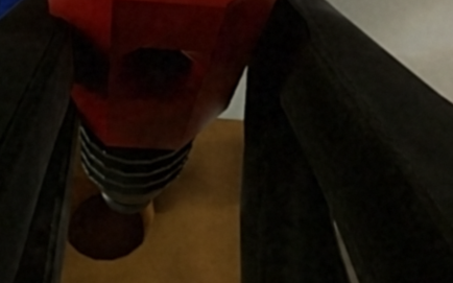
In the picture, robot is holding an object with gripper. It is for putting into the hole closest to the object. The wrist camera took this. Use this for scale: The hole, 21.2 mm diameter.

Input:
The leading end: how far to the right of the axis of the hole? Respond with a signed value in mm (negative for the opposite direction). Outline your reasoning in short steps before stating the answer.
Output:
Leading end at (127, 188), hole at (106, 210)
Gap along the axis ≈ 1.4 mm
Pushed straight in, it lands at (127, 190)
Its miss has a component of 20.3 px to the right
Scale that way ≈ 4.46 px/mm
Offset = 20.3 / 4.46 = 4.6 mm
So: 4.6

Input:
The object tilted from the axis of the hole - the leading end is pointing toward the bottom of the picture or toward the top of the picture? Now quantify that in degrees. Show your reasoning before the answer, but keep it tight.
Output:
Leading end at (127, 188)
50 mm back along its center line: (147, 63)
If it were straight, that would be at (141, 109)
The difference has a component of 48.0 px toward the top of the picture
At about 6.59 px/mm, that's 48.0 / 6.59 = 7.3 mm
Its tail end leans asin(7.3 / 50) = 8° that way, so its leading end points toward the bottom of the picture
So: Down, 8°

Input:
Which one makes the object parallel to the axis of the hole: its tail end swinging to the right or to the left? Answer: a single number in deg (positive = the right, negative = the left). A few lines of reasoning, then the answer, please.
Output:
Leading end at (127, 188)
50 mm back along its center line: (147, 63)
If it were straight, that would be at (141, 109)
The difference has a component of 5.0 px to the right
At about 7.17 px/mm, that's 5.0 / 7.17 = 0.7 mm
Its tail end leans asin(0.7 / 50) = 1° that way, so its leading end points to the left
So: -1

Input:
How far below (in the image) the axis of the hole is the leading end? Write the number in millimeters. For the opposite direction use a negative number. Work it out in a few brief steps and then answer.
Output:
Leading end at (127, 188), hole at (106, 210)
Gap along the axis ≈ 1.4 mm
Pushed straight in, it lands at (127, 190)
Its miss has a component of 20.4 px toward the top of the picture
Scale that way ≈ 4.5 px/mm
Offset = 20.4 / 4.5 = 4.5 mm
So: -4.5

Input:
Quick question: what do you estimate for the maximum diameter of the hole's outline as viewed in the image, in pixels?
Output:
97 px

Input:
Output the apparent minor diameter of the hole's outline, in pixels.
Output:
94 px

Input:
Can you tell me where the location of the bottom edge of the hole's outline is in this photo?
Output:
(104, 260)

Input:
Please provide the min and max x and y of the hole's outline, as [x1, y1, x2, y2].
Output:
[59, 163, 153, 260]

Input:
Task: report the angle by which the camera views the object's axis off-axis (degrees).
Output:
21°
